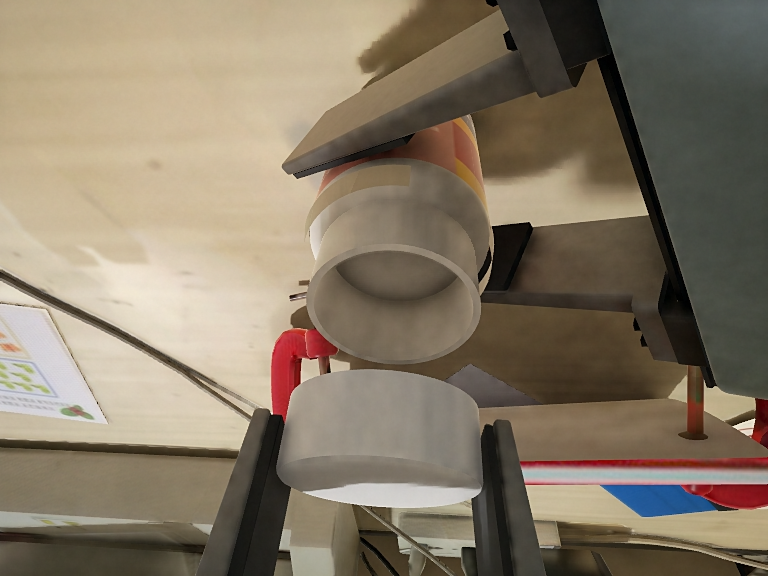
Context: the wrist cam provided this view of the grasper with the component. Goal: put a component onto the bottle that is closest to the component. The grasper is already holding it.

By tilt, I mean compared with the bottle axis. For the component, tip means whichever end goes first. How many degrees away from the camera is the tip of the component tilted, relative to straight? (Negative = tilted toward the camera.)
-9°
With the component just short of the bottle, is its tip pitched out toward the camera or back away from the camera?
Out toward the camera
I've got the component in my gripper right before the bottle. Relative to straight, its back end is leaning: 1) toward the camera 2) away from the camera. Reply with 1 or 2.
2
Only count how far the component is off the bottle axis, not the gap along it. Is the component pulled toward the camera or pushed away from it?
pushed
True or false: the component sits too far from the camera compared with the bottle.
True
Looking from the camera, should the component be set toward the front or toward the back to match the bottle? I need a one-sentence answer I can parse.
It should be set toward the front.
